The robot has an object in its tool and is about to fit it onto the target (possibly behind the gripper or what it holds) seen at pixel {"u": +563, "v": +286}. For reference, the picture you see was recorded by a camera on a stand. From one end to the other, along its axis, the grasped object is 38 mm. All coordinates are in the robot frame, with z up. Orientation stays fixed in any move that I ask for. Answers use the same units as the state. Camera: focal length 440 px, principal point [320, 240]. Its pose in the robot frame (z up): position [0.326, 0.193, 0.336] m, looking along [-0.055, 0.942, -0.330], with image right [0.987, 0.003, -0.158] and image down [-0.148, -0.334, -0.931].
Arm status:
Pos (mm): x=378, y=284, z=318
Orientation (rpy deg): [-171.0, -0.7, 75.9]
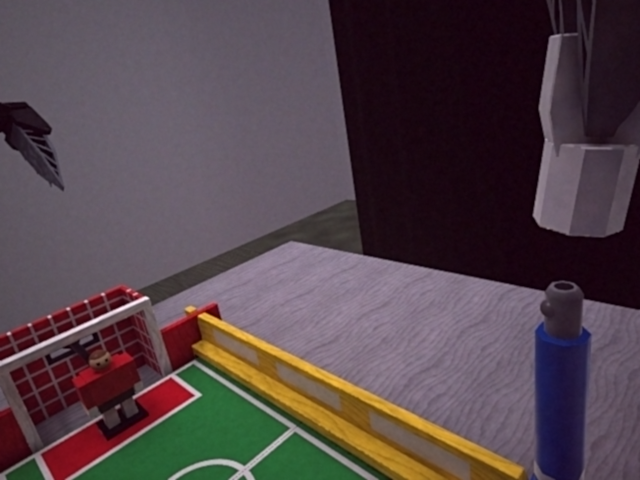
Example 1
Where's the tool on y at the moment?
284 mm
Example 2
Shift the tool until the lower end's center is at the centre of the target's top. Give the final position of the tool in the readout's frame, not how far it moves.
x=380, y=291, z=299
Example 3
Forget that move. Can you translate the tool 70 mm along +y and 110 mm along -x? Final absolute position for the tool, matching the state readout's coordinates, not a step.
x=268, y=354, z=318
